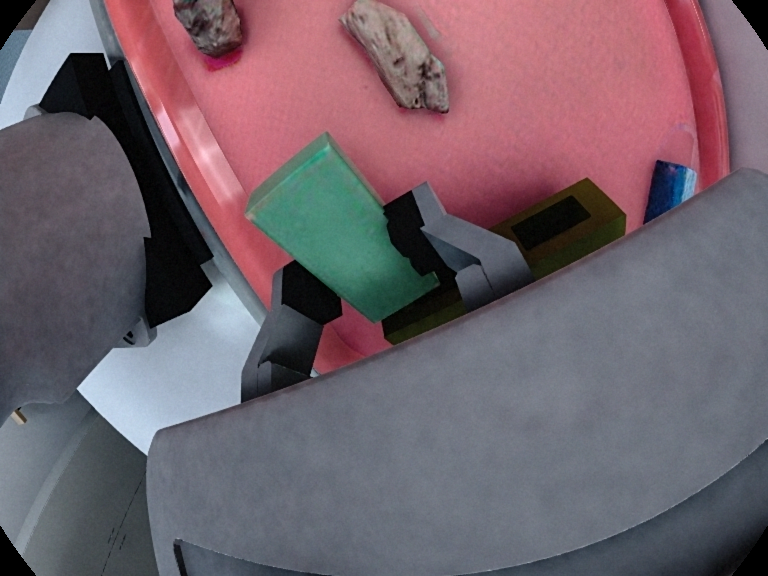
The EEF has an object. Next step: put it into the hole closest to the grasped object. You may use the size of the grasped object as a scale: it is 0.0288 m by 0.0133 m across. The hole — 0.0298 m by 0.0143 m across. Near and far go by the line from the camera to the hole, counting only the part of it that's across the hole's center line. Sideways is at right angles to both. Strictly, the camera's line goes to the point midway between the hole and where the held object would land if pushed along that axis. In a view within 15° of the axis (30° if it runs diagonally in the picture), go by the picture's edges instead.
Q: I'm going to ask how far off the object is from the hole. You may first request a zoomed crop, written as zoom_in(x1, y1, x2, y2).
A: zoom_in(210, 60, 550, 400)
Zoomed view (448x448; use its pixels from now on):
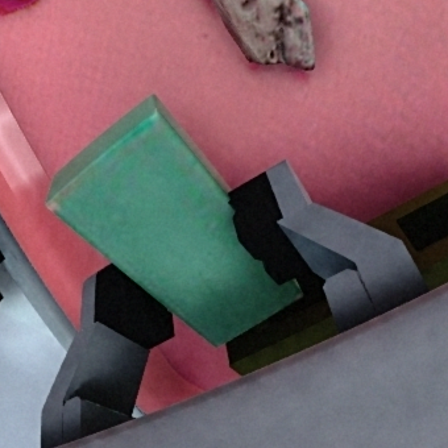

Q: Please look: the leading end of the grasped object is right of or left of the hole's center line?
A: Left

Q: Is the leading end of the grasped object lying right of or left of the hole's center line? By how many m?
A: Left, 0.0117 m

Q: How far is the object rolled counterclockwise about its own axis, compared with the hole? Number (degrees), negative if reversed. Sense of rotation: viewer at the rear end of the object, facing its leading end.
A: 5

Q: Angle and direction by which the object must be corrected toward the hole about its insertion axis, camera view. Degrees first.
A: 5° clockwise

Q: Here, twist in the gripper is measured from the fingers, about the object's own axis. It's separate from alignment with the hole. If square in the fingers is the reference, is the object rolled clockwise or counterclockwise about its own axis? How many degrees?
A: Counterclockwise, 7°

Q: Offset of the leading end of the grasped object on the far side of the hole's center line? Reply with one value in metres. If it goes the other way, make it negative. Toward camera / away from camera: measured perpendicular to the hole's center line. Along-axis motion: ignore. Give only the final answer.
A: -0.0006
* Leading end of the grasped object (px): (253, 307)
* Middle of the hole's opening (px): (294, 292)
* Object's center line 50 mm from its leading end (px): (136, 185)
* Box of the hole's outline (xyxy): [247, 253, 347, 333]
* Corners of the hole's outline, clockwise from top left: (247, 297), (331, 253), (347, 287), (255, 333)
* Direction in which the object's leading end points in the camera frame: [0.52, 0.52, 0.67]
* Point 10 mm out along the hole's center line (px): (279, 274)
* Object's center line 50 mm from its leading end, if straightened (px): (136, 186)
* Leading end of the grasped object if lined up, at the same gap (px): (283, 279)
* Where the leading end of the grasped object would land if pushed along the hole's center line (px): (265, 320)
